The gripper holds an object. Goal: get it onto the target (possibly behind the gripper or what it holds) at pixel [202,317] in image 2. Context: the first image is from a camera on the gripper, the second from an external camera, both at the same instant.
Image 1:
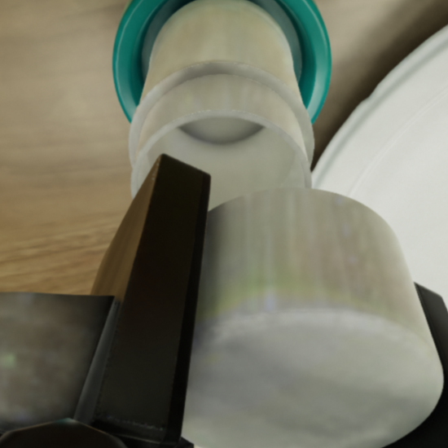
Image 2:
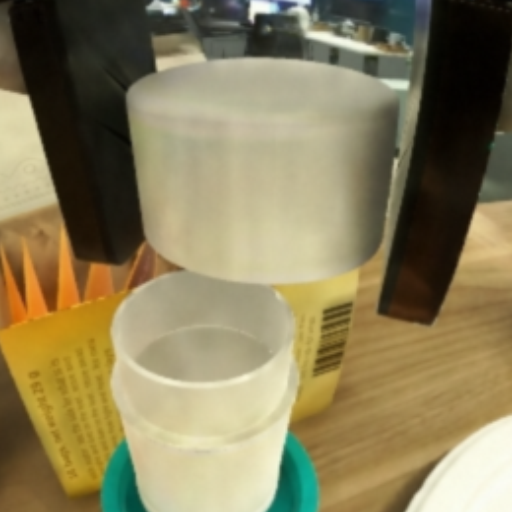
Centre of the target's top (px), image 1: [220, 194]
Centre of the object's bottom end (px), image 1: [282, 282]
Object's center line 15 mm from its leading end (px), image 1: [291, 372]
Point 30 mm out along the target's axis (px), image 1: [217, 342]
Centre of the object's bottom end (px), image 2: [263, 217]
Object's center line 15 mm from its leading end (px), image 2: [262, 113]
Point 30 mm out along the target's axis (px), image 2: [189, 136]
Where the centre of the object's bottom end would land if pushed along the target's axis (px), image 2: [260, 318]
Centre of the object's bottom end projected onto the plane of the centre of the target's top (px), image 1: [274, 205]
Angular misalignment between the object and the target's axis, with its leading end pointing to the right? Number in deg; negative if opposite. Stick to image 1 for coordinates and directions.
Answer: 1
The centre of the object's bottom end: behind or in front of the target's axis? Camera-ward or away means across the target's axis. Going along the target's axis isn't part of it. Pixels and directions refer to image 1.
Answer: Behind
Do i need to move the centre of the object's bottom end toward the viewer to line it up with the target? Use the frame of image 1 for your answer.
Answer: Yes
